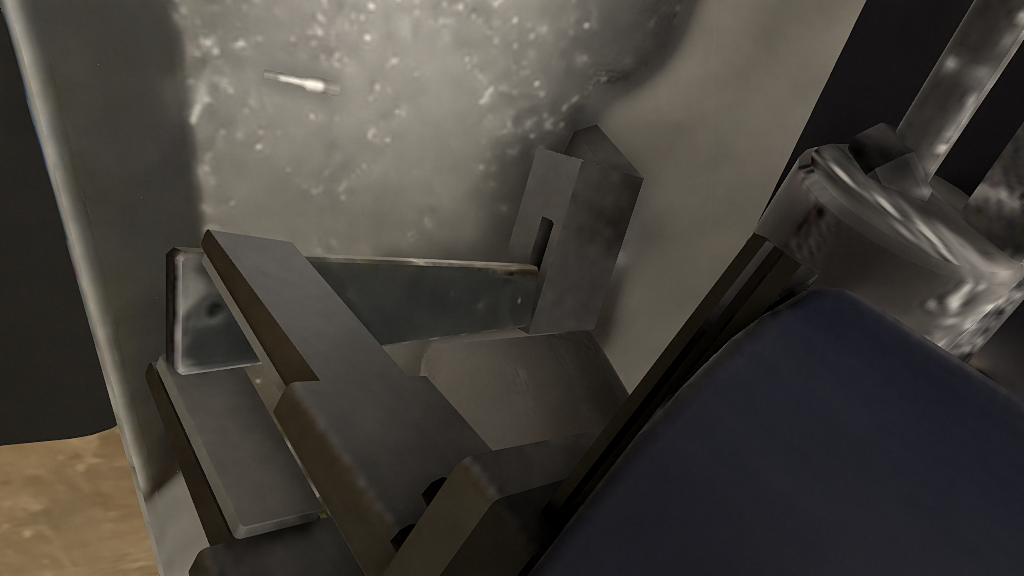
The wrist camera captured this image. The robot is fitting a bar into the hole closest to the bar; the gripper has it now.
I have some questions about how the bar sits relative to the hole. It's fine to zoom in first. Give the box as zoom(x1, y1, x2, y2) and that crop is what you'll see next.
zoom(320, 150, 640, 470)
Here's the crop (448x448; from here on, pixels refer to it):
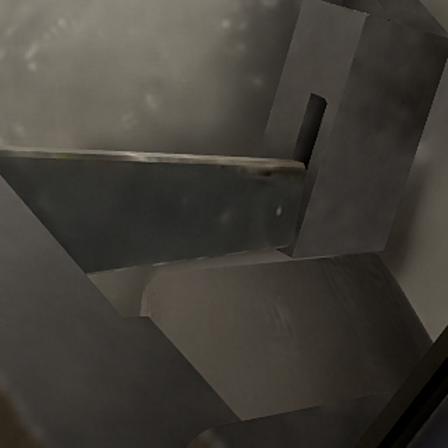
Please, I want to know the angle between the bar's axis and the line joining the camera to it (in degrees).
36
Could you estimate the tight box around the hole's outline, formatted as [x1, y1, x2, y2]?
[285, 93, 326, 186]
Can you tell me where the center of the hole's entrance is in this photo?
(306, 140)
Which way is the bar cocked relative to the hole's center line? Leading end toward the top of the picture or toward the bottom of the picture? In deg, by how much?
2° up
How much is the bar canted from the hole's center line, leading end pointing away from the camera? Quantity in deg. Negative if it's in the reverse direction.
2
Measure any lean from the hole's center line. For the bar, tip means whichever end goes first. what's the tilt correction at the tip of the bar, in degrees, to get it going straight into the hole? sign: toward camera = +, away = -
+2°
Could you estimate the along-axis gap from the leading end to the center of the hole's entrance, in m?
0.0020
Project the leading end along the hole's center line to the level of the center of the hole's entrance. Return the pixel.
(299, 202)
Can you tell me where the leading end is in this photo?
(295, 202)
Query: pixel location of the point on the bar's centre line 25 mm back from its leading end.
(236, 206)
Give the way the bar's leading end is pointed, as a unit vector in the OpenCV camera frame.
[0.61, -0.03, 0.80]
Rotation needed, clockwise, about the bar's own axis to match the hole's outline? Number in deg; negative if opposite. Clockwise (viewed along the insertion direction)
7
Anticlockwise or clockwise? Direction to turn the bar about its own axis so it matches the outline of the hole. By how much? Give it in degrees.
7° clockwise
